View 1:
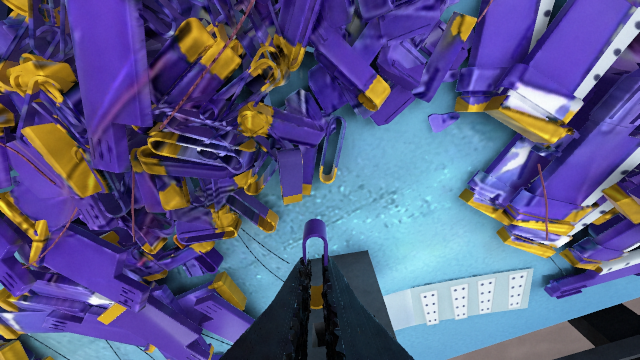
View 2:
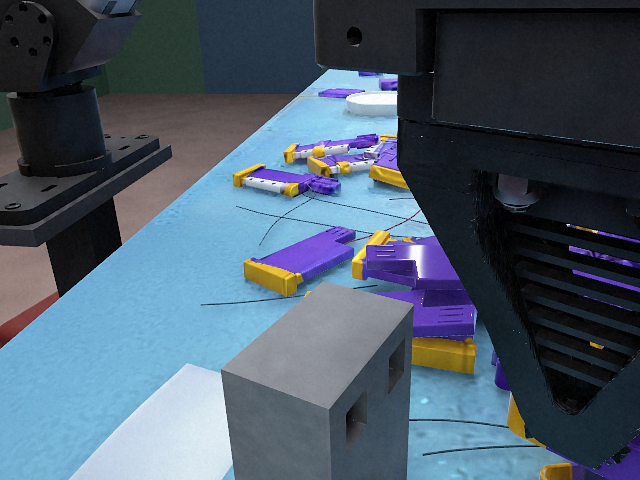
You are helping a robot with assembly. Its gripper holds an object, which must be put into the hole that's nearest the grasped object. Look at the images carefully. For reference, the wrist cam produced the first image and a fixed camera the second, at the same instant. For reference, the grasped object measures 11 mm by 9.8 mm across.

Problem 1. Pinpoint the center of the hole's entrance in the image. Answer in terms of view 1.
(322, 333)
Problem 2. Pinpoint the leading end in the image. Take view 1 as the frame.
(316, 298)
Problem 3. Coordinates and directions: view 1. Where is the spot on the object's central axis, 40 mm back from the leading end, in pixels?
(314, 226)
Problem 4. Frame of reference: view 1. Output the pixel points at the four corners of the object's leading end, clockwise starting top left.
(309, 288), (323, 288), (324, 309), (308, 309)
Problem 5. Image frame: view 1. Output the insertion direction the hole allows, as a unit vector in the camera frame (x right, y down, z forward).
[0.19, 0.91, 0.38]
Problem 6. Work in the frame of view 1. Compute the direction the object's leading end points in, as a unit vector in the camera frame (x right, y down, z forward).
[0.01, 0.93, 0.37]
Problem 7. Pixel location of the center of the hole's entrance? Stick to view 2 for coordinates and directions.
(396, 365)
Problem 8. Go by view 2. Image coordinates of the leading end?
(510, 398)
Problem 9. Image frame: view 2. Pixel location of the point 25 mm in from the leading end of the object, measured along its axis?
(621, 448)
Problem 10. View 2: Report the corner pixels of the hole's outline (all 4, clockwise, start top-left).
(405, 336), (404, 372), (388, 395), (389, 357)
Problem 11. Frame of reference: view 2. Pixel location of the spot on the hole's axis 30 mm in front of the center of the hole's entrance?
(508, 400)
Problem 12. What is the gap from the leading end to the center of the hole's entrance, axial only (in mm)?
31.0 mm
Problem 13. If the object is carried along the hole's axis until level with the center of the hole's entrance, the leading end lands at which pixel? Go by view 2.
(392, 362)
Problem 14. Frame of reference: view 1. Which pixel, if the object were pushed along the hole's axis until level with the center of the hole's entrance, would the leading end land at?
(328, 338)
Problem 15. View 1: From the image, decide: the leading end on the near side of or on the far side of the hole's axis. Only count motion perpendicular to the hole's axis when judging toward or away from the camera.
near side
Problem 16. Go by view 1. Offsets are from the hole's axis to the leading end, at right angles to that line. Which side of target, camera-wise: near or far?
Near.
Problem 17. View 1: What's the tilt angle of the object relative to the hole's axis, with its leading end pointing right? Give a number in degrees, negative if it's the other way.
-10
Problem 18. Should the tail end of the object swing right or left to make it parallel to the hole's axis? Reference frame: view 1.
left
